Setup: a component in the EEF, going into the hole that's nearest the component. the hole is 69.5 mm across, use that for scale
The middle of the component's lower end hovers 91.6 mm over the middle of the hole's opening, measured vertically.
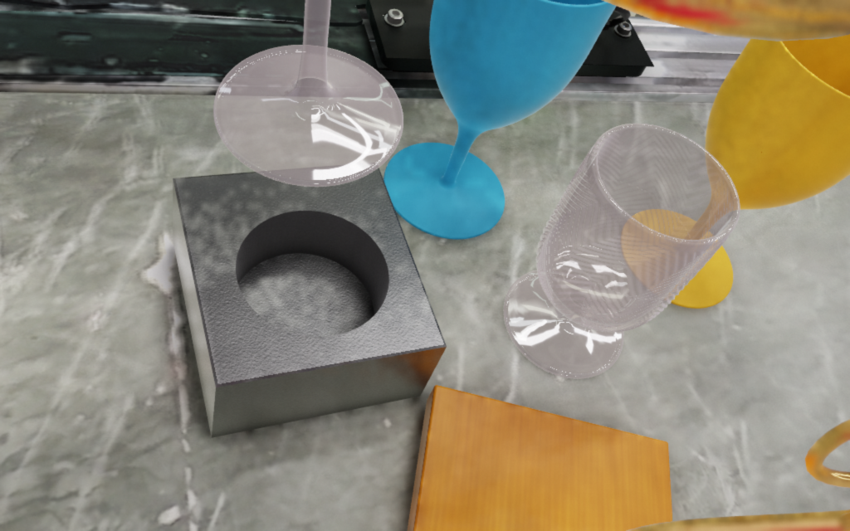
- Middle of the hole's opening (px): (314, 270)
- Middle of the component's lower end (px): (310, 114)
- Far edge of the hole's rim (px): (325, 212)
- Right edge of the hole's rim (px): (388, 285)
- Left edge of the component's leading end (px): (216, 97)
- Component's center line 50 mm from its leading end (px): (318, 3)
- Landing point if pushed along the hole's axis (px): (283, 260)

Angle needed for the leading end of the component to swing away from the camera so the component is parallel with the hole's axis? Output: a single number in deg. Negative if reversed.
-3

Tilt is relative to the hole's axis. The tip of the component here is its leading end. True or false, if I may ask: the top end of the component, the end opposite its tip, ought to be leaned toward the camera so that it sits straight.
False
